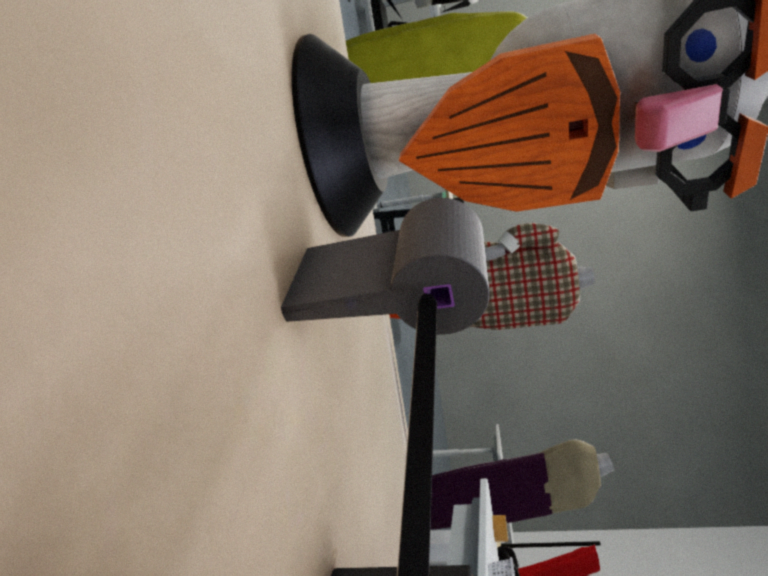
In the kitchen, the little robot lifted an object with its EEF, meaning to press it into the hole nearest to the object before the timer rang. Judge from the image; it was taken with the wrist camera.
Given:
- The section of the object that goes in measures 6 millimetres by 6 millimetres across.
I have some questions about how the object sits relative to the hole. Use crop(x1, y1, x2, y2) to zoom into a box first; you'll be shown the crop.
crop(380, 270, 480, 370)
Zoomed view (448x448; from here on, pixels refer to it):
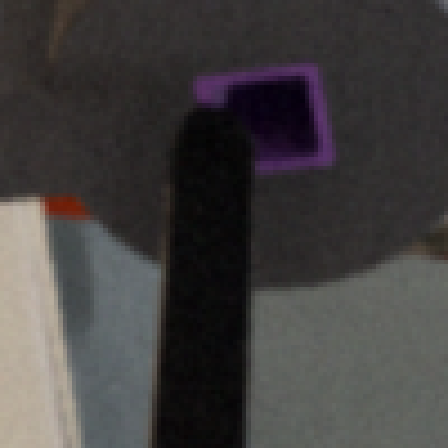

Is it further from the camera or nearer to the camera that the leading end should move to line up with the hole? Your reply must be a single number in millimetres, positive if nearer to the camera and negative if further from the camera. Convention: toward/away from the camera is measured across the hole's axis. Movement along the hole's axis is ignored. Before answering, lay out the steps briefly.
Leading end at [214, 119], hole at [264, 121]
Gap along the axis ≈ 2.1 mm
Pushed straight in, it lands at [215, 102]
Its miss has a component of 16.4 px nearer to the camera
Scale that way ≈ 10.72 px/mm
Offset = 16.4 / 10.72 = 1.5 mm
Answer: -1.5

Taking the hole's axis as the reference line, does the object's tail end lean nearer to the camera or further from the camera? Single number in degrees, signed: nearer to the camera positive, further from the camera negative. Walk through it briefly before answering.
Leading end at [214, 119]
30 mm back along its center line: [199, 397]
If it were straight, that would be at [198, 388]
The difference has a component of 8.9 px further from the camera
At about 11.53 px/mm, that's 8.9 / 11.53 = 0.8 mm
Its tail end leans asin(0.8 / 30) = 2° that way, so its leading end points nearer to the camera
Answer: -2

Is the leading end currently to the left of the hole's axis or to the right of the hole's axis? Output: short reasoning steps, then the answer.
Leading end at [214, 119], hole at [264, 121]
Gap along the axis ≈ 2.1 mm
Pushed straight in, it lands at [215, 102]
Its miss has a component of 49.8 px to the left
Scale that way ≈ 13.22 px/mm
Offset = 49.8 / 13.22 = 3.8 mm
Answer: left

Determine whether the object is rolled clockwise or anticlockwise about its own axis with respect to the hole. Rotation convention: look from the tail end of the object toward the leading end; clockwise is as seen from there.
clockwise

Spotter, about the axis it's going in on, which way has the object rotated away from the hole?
Clockwise

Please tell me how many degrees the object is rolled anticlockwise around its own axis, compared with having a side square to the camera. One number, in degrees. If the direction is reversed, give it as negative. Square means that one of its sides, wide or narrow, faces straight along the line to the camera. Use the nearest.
-3

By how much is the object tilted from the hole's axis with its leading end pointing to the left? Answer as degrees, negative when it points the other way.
0

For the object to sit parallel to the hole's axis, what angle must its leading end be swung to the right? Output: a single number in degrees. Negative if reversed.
0

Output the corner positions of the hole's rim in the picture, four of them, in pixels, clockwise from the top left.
[206, 87], [306, 74], [321, 155], [223, 166]

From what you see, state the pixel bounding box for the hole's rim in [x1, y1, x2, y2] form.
[206, 74, 321, 166]

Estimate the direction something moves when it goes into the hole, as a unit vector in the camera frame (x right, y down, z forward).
[0.10, -0.57, 0.82]

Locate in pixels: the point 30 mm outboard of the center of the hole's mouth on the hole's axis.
[256, 387]

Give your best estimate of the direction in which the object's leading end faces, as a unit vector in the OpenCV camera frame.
[0.10, -0.59, 0.80]

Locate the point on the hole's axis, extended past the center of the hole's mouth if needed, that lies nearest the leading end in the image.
[263, 137]
